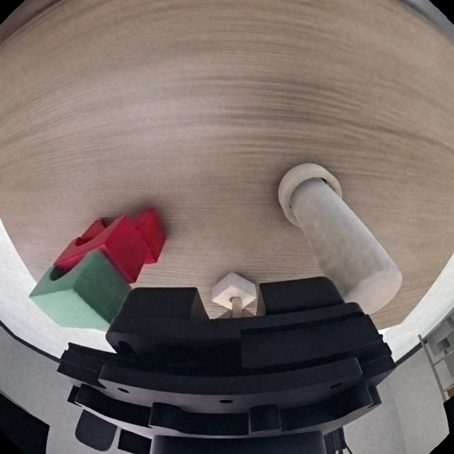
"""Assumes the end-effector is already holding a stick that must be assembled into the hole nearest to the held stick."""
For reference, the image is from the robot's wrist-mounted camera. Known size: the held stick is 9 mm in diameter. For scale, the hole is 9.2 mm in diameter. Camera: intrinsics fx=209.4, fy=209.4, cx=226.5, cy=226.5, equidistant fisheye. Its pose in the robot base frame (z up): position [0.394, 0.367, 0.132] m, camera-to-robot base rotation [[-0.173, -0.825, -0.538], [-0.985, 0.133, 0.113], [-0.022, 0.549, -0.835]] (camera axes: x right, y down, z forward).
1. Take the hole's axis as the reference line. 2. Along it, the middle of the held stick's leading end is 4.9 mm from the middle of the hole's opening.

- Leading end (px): (237, 300)
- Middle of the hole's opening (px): (234, 300)
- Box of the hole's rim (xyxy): [229, 297, 239, 303]
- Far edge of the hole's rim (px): (234, 303)
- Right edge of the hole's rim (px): (239, 300)
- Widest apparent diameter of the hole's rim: 11 px
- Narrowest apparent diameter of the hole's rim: 6 px
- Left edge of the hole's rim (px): (229, 300)
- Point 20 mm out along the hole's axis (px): (234, 318)
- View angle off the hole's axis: 53°
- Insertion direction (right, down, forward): [0.02, -0.55, 0.84]
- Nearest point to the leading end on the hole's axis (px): (234, 304)
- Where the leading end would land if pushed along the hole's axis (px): (237, 296)

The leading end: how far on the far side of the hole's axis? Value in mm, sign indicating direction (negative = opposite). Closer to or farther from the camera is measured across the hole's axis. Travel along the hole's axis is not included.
-5.6

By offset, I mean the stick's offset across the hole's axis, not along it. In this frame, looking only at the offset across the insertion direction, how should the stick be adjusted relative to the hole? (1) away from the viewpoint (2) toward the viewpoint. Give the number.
1

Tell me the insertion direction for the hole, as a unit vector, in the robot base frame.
[0.00, 0.00, -1.00]

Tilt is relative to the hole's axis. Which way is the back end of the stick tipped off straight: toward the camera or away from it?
The back end is tipped toward the camera.

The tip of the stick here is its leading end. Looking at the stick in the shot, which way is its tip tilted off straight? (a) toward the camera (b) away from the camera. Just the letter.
b

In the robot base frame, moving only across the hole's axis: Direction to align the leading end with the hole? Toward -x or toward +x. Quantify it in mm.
5.2 mm -x

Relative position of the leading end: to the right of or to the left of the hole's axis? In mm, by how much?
2.3 mm right

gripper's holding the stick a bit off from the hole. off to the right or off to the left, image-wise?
to the right

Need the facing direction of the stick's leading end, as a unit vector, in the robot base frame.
[-0.46, 0.06, -0.88]

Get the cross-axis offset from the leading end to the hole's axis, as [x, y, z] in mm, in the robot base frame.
[-5.2, 3.0, 0.0]
